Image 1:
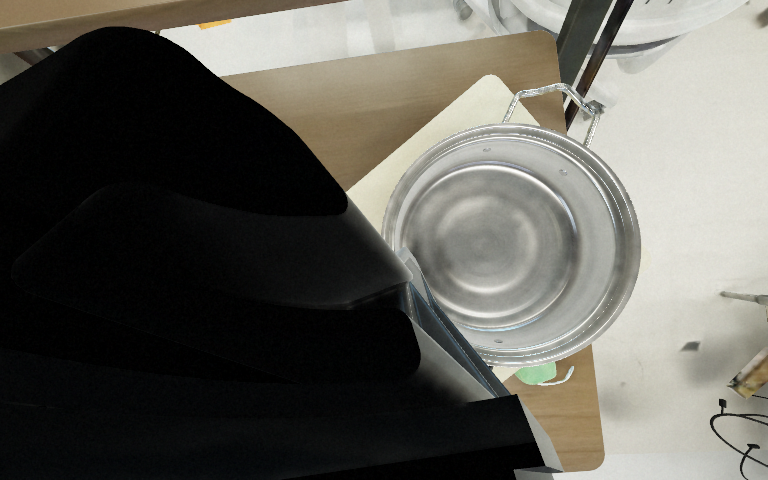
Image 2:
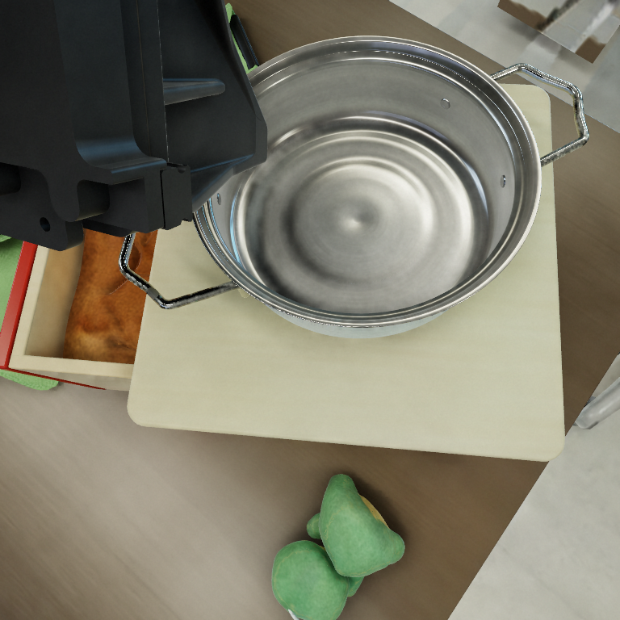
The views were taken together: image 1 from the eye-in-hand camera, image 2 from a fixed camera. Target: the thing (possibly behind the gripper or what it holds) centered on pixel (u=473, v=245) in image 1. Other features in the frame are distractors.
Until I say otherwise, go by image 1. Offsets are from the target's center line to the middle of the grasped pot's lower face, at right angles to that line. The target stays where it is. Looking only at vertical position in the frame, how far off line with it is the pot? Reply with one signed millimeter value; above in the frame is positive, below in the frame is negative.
+0.8 mm
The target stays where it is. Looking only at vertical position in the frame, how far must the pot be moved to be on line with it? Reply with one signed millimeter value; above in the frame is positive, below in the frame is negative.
-0.8 mm
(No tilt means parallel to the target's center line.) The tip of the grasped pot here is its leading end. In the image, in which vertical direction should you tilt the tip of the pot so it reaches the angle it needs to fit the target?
Up
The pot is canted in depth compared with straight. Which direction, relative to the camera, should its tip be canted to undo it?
Toward the camera
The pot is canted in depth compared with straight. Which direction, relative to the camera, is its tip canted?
Away from the camera
